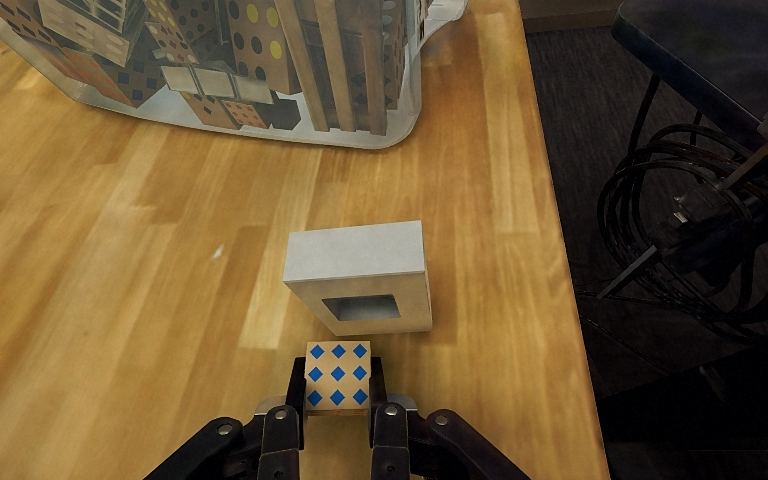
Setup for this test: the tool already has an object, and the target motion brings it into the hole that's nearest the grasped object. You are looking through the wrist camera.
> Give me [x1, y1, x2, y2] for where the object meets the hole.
[250, 260, 470, 480]
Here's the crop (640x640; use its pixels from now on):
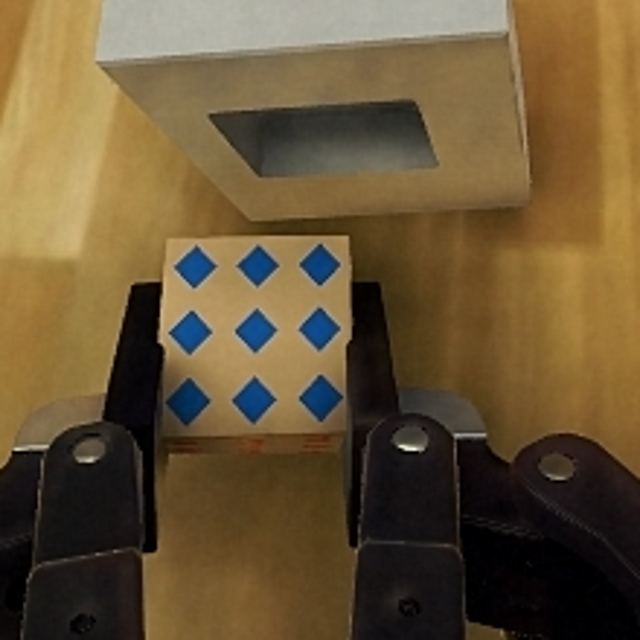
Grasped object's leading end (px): [261, 253]
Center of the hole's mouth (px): [330, 142]
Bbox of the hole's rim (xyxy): [204, 98, 440, 178]
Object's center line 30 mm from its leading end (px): [251, 442]
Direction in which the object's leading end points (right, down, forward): [-0.01, -0.86, 0.50]
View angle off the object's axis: 76 degrees
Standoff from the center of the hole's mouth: 15 mm
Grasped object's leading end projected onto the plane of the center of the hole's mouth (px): [265, 171]
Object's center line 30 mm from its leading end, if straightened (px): [250, 442]
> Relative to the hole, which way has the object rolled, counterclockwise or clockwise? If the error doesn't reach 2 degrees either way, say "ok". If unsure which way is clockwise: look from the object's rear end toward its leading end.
Clockwise
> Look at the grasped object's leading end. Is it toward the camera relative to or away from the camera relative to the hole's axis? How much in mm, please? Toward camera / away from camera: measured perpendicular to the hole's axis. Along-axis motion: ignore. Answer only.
Away, 16 mm
